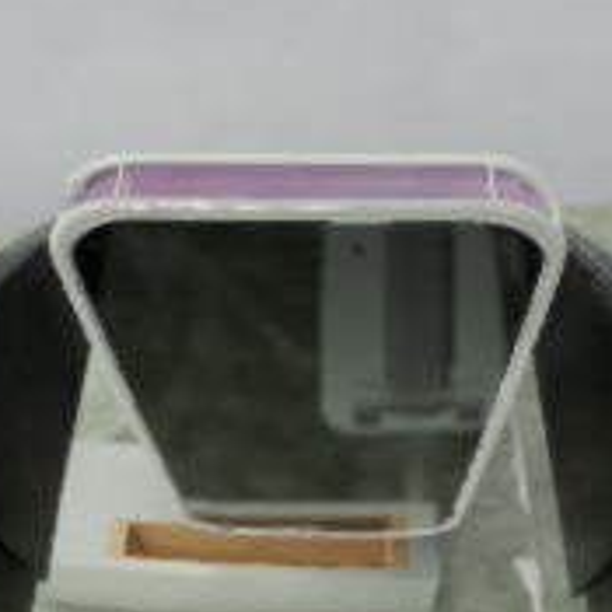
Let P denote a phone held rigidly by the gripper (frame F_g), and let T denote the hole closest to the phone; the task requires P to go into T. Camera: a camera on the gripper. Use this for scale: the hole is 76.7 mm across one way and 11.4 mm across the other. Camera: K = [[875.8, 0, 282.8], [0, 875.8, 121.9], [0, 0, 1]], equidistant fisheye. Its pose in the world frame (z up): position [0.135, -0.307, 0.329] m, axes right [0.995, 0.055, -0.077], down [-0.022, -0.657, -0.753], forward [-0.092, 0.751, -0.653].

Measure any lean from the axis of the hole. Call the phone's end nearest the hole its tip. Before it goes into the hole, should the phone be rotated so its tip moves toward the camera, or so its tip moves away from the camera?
It should be rotated so its tip moves toward the camera.
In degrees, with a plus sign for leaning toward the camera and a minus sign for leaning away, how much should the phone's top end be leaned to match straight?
-6.1°
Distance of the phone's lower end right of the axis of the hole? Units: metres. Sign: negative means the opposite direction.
+0.019
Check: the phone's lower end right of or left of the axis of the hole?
Right
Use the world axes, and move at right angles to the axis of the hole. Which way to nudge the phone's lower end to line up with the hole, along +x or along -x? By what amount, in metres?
0.019 m -x
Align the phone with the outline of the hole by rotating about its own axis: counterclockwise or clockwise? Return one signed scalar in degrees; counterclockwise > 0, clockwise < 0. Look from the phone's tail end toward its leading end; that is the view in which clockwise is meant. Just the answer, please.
-0.2
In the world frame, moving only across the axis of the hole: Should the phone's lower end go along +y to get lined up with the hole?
No
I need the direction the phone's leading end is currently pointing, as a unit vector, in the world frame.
[-0.03, 0.10, -0.99]
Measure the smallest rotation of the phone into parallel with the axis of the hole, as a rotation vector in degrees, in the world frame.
[-6, -2, 0]
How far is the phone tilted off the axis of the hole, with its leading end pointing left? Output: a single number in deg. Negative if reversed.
+0.5
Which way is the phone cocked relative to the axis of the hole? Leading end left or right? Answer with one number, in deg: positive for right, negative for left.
-0.5
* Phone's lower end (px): [319, 520]
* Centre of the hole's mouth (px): [255, 546]
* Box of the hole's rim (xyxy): [123, 521, 390, 565]
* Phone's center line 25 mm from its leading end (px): [318, 492]
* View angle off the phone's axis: 17.1°
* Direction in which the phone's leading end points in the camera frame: [0.05, 0.68, 0.73]
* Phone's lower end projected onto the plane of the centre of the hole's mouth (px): [320, 530]
